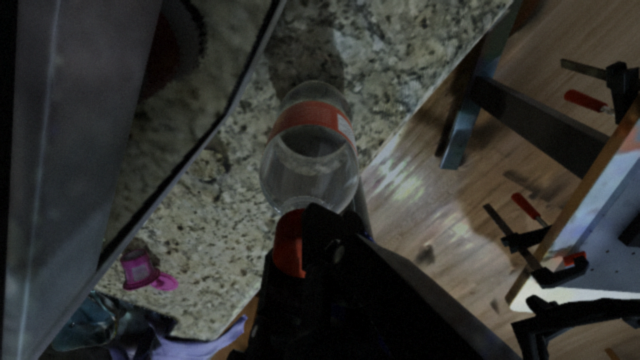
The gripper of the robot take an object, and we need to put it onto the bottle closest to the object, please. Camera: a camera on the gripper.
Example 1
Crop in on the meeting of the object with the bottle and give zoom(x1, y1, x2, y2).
zoom(240, 150, 370, 280)
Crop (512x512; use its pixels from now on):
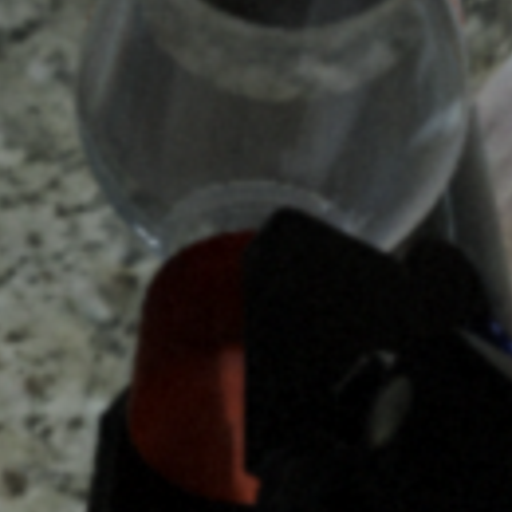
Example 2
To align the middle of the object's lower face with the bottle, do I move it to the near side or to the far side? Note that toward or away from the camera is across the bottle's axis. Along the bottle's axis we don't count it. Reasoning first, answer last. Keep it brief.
Leading end at (254, 316), bottle at (255, 282)
Gap along the axis ≈ 9.6 mm
Pushed straight on, it lands at (258, 271)
Its miss has a component of 11.4 px to the near side
Scale that way ≈ 5.48 px/mm
Offset = 11.4 / 5.48 = 2.1 mm
Final answer: far side
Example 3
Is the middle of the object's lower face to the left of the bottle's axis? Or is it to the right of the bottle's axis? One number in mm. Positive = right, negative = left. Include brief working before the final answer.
Leading end at (254, 316), bottle at (255, 282)
Gap along the axis ≈ 9.6 mm
Pushed straight on, it lands at (258, 271)
Its miss has a component of 1.7 px right
Scale that way ≈ 7.08 px/mm
Offset = 1.7 / 7.08 = 0.2 mm
Final answer: 0.2
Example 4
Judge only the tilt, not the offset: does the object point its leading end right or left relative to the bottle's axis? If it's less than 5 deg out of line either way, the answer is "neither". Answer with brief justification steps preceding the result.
Leading end at (254, 316)
10 mm back along its center line: (251, 371)
If it were straight, that would be at (248, 370)
The difference has a component of 2.7 px right
At about 7.9 px/mm, that's 2.7 / 7.9 = 0.3 mm
Its back end leans asin(0.3 / 10) = 2° that way, so its leading end points left
Final answer: neither
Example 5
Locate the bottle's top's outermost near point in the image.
(264, 187)
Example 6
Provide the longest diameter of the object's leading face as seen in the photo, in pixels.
224 px
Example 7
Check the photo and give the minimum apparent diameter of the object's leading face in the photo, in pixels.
164 px
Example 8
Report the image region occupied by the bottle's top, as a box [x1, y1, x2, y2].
[139, 188, 371, 367]
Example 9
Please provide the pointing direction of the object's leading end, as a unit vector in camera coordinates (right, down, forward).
[-0.01, -0.55, 0.84]
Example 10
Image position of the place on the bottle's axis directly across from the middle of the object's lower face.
(251, 328)
